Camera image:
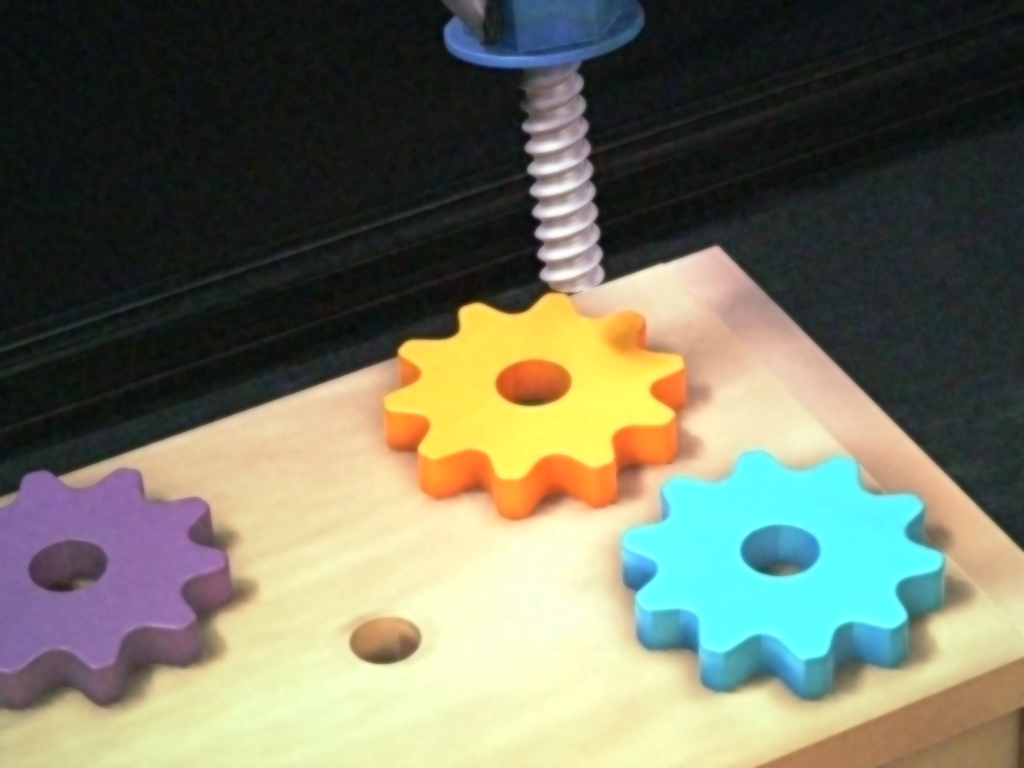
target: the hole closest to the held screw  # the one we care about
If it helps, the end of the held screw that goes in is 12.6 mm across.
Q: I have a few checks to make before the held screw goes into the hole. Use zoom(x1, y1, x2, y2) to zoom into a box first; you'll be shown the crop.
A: zoom(360, 0, 860, 500)
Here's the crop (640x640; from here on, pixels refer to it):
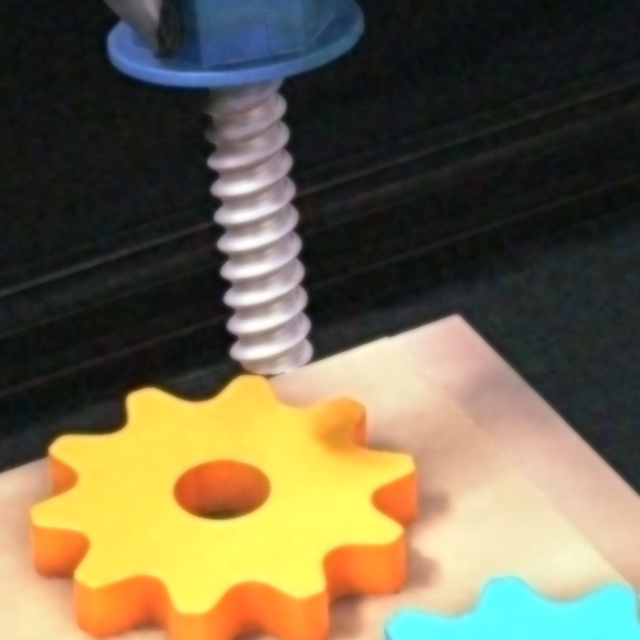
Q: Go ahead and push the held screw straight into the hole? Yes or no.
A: No. Swing the held screw's top 3.1° right and 12.3° to the near side, pivoting on its bottom. Move the held screw 8.3 mm left and 5.9 mm to the near side. Then slide it straight in.
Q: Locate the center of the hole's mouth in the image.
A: (222, 488)
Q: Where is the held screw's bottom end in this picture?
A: (275, 358)
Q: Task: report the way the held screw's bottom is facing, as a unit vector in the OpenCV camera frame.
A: [0.11, 0.89, 0.43]
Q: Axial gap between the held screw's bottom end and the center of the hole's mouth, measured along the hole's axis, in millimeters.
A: 17.4 mm
